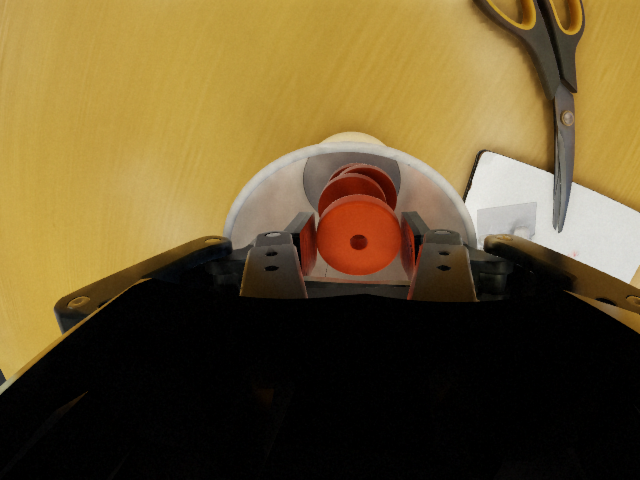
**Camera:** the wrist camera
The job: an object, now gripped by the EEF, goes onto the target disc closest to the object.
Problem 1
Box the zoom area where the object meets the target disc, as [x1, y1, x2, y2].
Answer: [260, 120, 440, 300]
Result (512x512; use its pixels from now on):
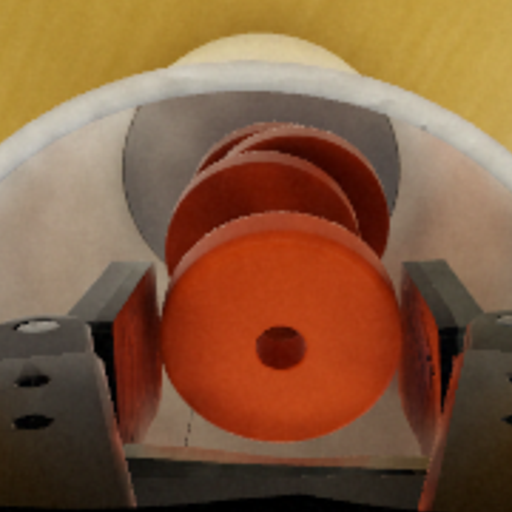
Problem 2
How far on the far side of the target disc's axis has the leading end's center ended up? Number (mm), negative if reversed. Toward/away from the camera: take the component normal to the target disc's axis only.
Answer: -2
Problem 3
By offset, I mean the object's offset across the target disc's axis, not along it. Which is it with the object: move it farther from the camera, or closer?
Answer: Move it farther from the camera, 2 mm.
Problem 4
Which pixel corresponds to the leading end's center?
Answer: [280, 316]
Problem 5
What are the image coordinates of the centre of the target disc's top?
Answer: [263, 259]
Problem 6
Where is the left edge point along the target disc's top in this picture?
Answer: [165, 259]
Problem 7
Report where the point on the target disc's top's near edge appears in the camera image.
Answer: [263, 165]
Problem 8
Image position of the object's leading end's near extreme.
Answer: [282, 208]
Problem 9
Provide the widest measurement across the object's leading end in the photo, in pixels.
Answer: 232
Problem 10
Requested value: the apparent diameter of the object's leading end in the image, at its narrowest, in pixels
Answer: 202
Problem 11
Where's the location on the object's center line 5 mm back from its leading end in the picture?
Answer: [280, 332]
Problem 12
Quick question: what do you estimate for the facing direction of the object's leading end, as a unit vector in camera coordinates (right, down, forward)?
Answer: [0.09, -0.52, 0.85]
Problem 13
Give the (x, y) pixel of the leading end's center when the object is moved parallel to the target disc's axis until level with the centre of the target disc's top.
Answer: [279, 250]
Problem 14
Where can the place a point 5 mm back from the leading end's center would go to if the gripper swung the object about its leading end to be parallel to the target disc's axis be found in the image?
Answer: [280, 330]
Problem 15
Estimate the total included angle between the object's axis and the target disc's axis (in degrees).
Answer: 3
